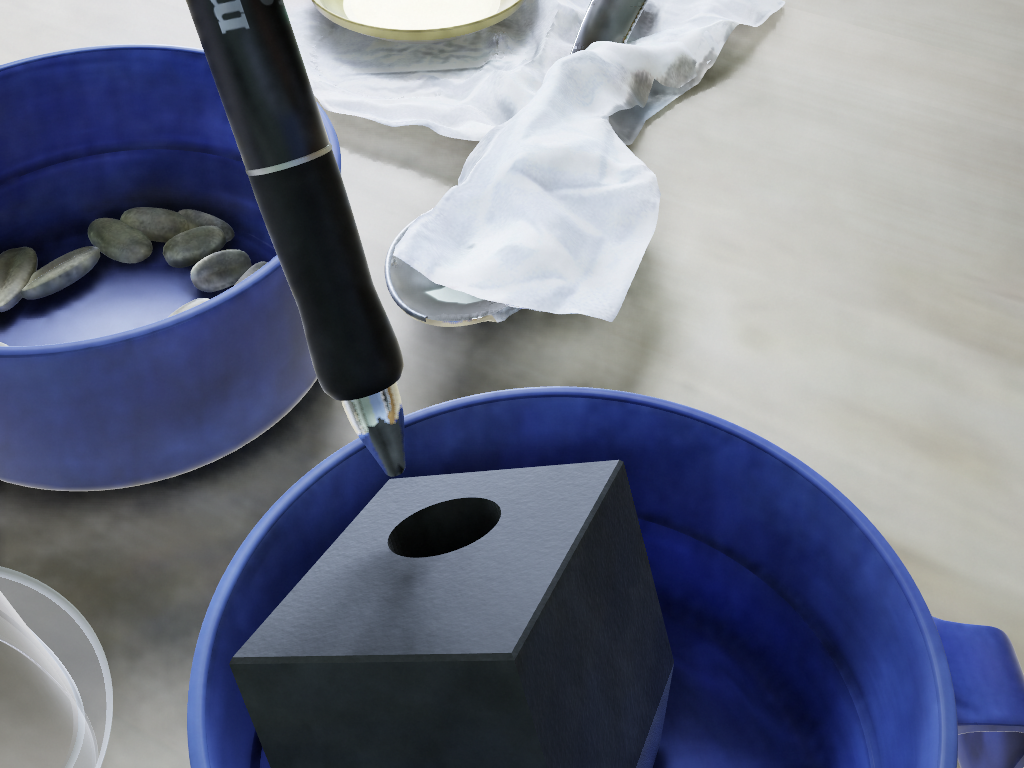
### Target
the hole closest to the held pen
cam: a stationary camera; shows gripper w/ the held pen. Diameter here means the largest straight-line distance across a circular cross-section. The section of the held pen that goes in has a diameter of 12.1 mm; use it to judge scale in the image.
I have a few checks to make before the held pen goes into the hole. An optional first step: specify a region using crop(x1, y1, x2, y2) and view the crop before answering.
crop(100, 130, 660, 690)
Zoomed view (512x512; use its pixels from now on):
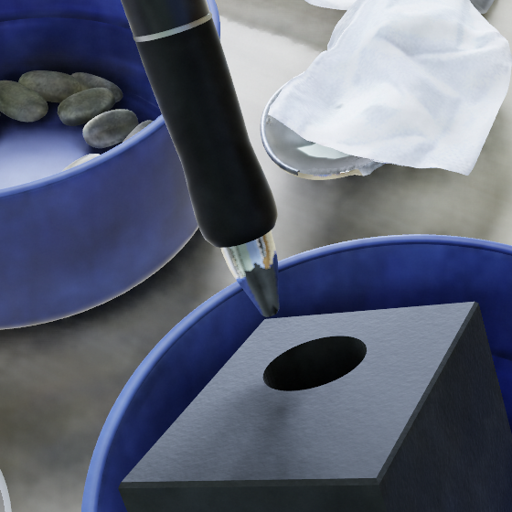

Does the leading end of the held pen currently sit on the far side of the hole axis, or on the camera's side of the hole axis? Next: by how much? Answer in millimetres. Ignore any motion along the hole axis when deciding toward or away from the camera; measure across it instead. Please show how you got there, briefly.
Leading end at (270, 313), hole at (314, 362)
Gap along the axis ≈ 9.8 mm
Pushed straight in, it lands at (288, 367)
Its miss has a component of 3.6 px away from the camera
Scale that way ≈ 2.68 px/mm
Offset = 3.6 / 2.68 = 1.3 mm
So: Far side, 1.3 mm

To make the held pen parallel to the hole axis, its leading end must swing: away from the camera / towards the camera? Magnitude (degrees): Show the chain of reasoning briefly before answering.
Leading end at (270, 313)
30 mm back along its center line: (209, 134)
If it were straight, that would be at (212, 133)
The difference has a component of 0.6 px towards the camera
At about 1.48 px/mm, that's 0.6 / 1.48 = 0.4 mm
Its rear end leans asin(0.4 / 30) = 1° that way, so its leading end points away from the camera
So: Towards, 1°

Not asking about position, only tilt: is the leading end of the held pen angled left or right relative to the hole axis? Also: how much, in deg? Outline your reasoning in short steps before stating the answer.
Leading end at (270, 313)
30 mm back along its center line: (209, 134)
If it were straight, that would be at (212, 133)
The difference has a component of 2.9 px left
At about 6.85 px/mm, that's 2.9 / 6.85 = 0.4 mm
Its rear end leans asin(0.4 / 30) = 1° that way, so its leading end points right
So: Right, 1°
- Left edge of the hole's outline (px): (263, 379)
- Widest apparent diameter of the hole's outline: 108 px
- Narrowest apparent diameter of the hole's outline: 46 px
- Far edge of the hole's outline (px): (307, 341)
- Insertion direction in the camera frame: [0.25, 0.91, 0.34]
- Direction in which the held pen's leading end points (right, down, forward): [0.27, 0.90, 0.35]
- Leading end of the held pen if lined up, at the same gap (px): (297, 307)
